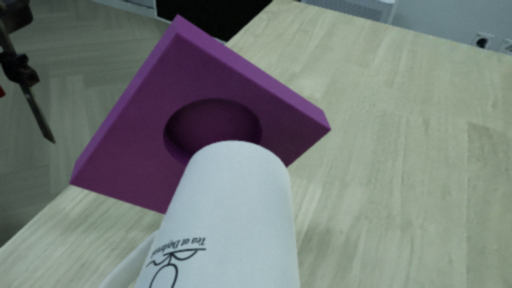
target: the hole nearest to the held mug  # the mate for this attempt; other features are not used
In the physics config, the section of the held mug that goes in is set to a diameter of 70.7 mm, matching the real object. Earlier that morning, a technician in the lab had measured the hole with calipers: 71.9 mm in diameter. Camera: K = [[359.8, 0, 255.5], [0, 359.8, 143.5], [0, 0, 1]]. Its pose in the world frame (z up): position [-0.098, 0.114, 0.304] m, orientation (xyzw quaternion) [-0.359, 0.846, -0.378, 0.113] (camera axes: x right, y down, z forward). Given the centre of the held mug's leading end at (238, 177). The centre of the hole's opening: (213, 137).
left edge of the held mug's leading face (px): (189, 175)
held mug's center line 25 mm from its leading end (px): (233, 207)
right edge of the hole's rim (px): (262, 132)
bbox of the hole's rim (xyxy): [163, 98, 262, 170]
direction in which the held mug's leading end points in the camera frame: [0.09, -0.65, 0.76]
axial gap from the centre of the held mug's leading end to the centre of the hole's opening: 38.4 mm
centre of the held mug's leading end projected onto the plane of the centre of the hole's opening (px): (233, 138)
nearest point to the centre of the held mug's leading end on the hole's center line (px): (216, 177)
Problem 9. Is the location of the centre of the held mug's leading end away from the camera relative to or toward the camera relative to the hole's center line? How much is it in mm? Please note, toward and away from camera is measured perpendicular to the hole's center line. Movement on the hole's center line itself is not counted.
3.1 mm away
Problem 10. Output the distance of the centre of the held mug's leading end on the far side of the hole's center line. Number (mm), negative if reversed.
3.1
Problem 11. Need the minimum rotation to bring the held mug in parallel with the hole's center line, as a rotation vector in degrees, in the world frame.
[-2, -2, 14]
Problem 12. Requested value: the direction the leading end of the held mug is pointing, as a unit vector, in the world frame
[0.62, -0.78, -0.05]
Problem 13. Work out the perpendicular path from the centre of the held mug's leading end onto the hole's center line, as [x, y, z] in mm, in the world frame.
[9.0, 11.5, 1.6]
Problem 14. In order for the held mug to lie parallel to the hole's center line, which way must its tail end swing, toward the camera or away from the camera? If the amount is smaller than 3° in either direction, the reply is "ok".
away
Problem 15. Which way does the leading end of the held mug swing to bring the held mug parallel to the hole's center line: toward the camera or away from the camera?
toward
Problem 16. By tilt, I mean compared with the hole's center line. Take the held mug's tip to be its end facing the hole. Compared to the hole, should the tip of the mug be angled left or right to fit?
Left.
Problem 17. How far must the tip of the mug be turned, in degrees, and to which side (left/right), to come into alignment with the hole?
13.2 degrees, left
